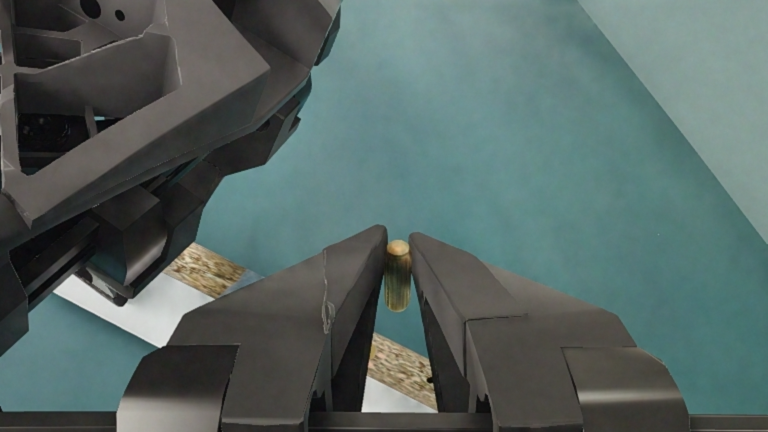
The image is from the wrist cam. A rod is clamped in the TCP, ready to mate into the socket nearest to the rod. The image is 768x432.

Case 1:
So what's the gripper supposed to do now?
Tilt the rod's upper end 13° right, pivoting on its bottom. Shift the rod 4.9 mm left and 6.4 mm closer to the camera. Then push it straight in.

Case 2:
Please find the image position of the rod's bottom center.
(397,304)

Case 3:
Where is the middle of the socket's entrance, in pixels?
(363,349)

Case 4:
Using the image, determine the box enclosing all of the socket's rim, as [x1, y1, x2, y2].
[350, 338, 375, 361]

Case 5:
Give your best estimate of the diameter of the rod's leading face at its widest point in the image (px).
24

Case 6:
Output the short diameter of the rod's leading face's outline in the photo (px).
19

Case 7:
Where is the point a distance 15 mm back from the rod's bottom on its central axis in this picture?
(397,271)

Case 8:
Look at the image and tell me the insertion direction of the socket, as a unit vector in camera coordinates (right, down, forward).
[-0.21, 0.67, 0.71]

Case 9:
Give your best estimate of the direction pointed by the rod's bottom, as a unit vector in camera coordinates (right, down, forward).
[0.01, 0.74, 0.68]

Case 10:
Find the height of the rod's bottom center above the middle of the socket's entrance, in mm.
20.0

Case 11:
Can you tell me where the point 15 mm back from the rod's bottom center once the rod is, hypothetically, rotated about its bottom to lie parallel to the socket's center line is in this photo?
(408,274)

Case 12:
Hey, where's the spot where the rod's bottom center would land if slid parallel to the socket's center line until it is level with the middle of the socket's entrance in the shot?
(383,339)

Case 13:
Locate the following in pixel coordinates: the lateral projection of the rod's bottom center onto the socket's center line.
(375,315)
